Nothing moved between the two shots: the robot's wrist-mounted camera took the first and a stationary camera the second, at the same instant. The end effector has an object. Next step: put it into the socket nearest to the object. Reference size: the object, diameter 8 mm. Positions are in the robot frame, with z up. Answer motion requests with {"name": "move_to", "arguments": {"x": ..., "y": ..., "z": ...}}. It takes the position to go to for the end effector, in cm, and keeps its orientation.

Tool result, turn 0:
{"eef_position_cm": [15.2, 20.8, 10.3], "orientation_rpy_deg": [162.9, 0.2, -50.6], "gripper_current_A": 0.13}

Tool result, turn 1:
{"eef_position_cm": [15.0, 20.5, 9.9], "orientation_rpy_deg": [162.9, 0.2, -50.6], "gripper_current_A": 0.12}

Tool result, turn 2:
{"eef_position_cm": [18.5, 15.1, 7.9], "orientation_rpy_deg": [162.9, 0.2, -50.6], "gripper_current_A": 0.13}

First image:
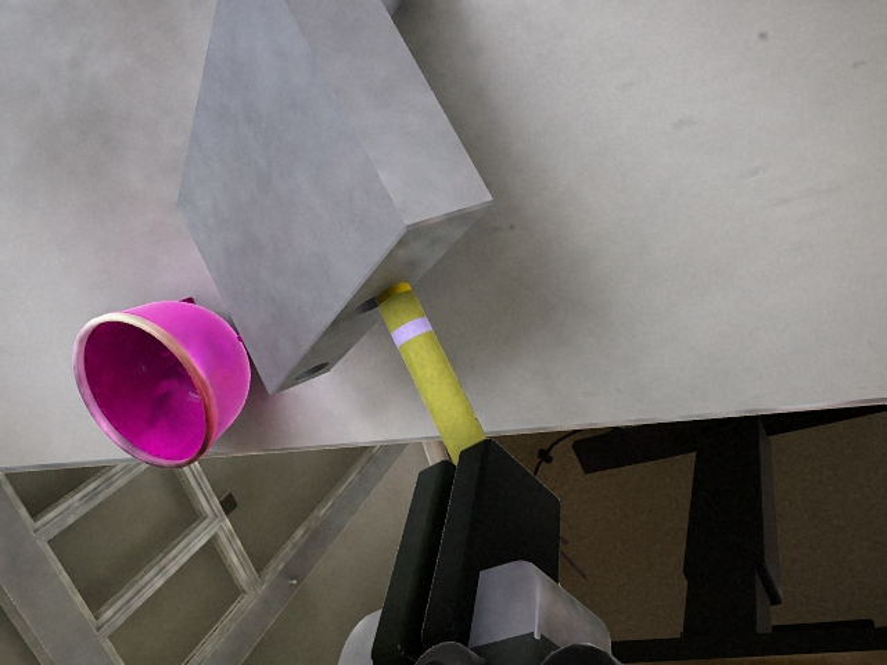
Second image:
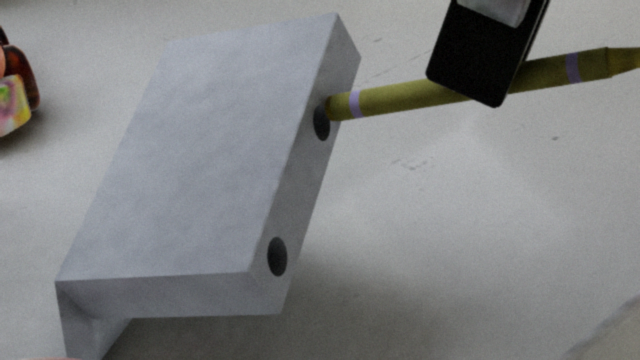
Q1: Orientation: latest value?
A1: [162.9, 0.2, -50.6]
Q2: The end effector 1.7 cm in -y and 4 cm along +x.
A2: {"name": "move_to", "arguments": {"x": 22.5, "y": 13.4, "z": 7.9}}
